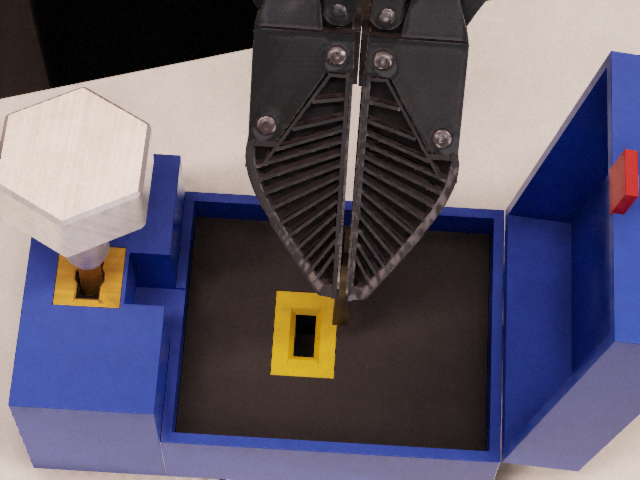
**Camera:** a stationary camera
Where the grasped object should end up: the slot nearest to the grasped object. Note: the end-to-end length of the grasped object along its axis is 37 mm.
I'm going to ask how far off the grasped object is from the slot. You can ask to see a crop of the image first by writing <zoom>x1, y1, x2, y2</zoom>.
<zoom>260, 220, 440, 400</zoom>
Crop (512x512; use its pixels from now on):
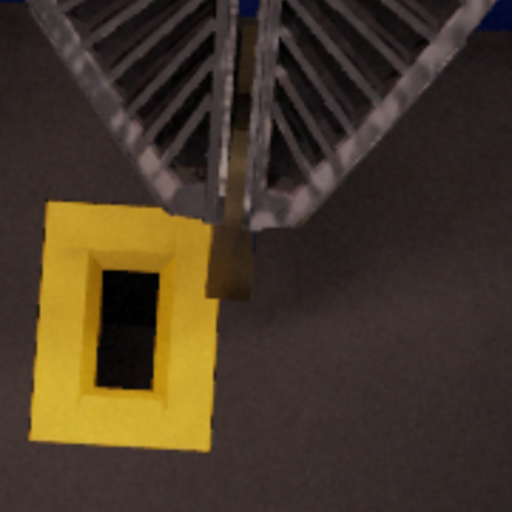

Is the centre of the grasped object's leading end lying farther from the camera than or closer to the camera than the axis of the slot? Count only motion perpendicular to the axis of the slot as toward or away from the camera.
Farther
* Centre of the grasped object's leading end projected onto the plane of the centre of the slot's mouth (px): (227, 318)
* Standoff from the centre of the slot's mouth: 18.2 mm

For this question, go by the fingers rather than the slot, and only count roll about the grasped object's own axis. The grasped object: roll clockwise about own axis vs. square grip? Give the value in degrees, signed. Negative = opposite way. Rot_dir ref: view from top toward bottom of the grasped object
1
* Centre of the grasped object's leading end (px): (232, 247)

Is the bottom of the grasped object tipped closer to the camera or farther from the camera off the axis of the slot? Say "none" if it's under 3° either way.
Closer

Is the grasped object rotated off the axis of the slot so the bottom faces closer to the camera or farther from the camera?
Closer
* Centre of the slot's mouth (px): (127, 324)
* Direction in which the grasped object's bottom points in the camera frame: [-0.03, 0.49, 0.87]
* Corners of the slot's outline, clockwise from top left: (94, 254), (170, 259), (161, 395), (83, 390)
